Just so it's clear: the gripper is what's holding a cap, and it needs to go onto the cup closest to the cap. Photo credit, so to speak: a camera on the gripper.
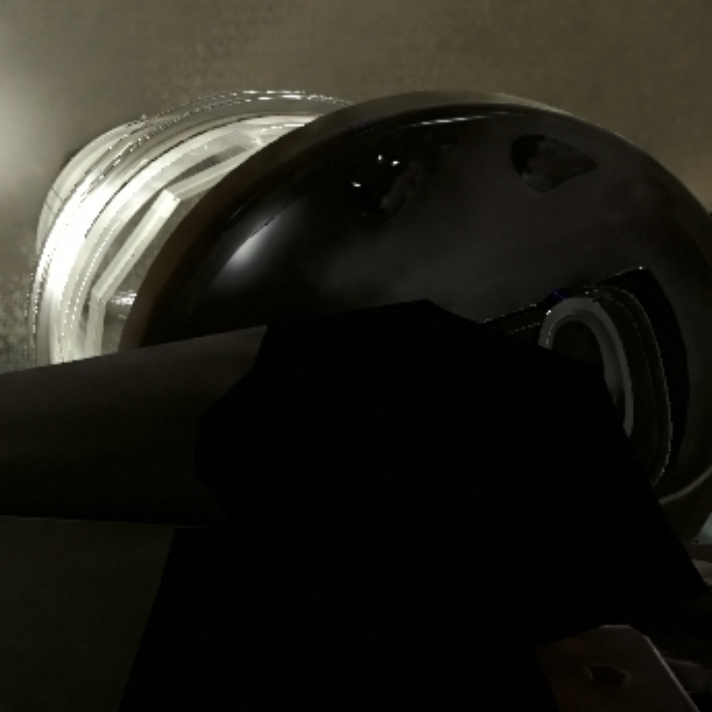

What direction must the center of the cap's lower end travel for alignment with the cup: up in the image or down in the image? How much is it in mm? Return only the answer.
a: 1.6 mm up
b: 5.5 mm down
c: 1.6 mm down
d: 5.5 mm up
b

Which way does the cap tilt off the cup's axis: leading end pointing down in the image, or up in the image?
up

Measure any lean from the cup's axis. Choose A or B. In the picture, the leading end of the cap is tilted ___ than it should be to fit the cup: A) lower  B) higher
B

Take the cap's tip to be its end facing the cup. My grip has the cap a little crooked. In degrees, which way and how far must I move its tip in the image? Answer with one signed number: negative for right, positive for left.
2°
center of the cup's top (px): x=320, y=379
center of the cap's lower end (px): x=412, y=397
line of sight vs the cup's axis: 24 degrees
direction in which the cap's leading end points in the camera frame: [-0.07, -0.33, 0.94]
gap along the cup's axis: 31.3 mm
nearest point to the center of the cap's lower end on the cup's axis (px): x=381, y=430
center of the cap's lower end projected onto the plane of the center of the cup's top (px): x=346, y=350
